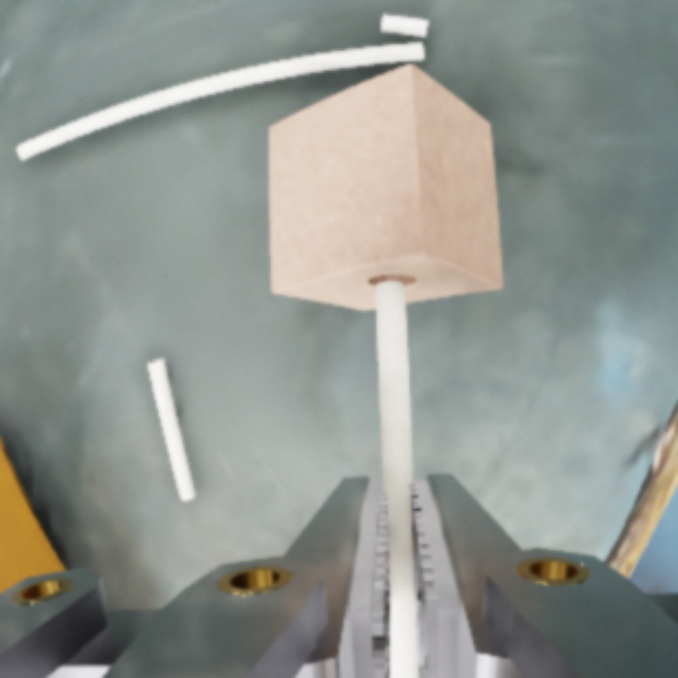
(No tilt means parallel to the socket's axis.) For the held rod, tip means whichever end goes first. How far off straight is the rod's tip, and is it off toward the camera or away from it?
5°, away from the camera
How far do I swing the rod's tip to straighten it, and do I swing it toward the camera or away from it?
5°, toward the camera
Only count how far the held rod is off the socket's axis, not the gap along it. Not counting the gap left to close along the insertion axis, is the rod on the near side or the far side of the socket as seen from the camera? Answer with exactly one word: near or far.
near
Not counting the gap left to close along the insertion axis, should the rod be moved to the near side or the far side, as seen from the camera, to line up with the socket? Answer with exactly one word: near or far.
far
